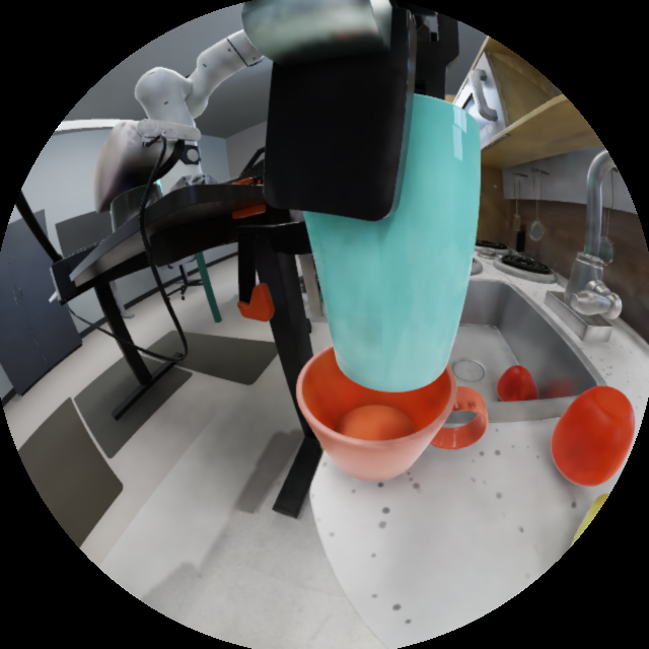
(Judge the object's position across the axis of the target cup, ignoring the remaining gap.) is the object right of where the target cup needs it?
yes
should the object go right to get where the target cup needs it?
no
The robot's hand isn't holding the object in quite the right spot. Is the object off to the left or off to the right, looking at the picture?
It's off to the right.
